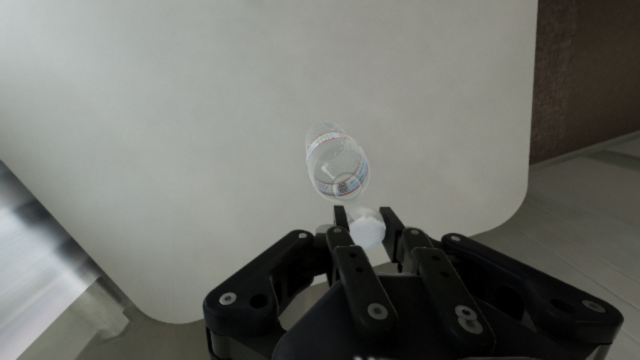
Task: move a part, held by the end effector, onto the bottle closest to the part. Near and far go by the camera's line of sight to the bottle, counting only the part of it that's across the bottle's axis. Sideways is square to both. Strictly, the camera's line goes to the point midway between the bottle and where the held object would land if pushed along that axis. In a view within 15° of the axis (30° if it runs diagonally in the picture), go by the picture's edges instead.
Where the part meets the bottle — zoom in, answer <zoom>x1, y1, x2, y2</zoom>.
<zoom>320, 150, 420, 250</zoom>
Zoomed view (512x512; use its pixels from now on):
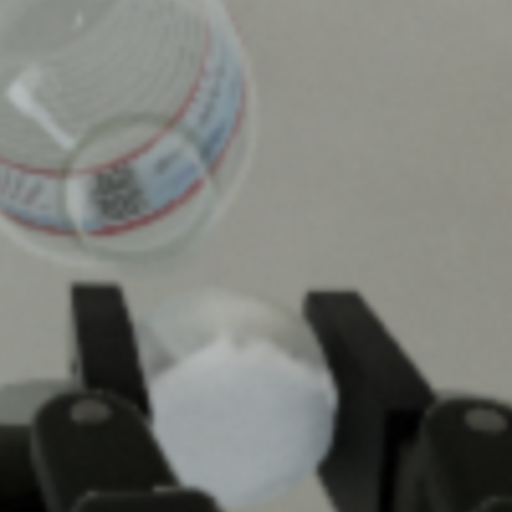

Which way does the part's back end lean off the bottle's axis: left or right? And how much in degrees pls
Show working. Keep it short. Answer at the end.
Leading end at (216, 375)
10 mm back along its center line: (230, 420)
If it were straight, that would be at (236, 419)
The difference has a component of 6.4 px left
At about 7.87 px/mm, that's 6.4 / 7.87 = 0.8 mm
Its back end leans asin(0.8 / 10) = 5° that way, so its leading end points right
Answer: left, 5°

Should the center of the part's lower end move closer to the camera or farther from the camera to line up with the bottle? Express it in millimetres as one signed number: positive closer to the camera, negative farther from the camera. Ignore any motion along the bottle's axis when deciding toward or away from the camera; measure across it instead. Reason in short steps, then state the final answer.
Leading end at (216, 375), bottle at (149, 217)
Gap along the axis ≈ 33.9 mm
Pushed straight on, it lands at (163, 259)
Its miss has a component of 43.7 px farther from the camera
Scale that way ≈ 5.47 px/mm
Offset = 43.7 / 5.47 = 8.0 mm
Answer: 8.0
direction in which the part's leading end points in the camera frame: [0.00, -0.40, 0.92]
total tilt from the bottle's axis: 5°
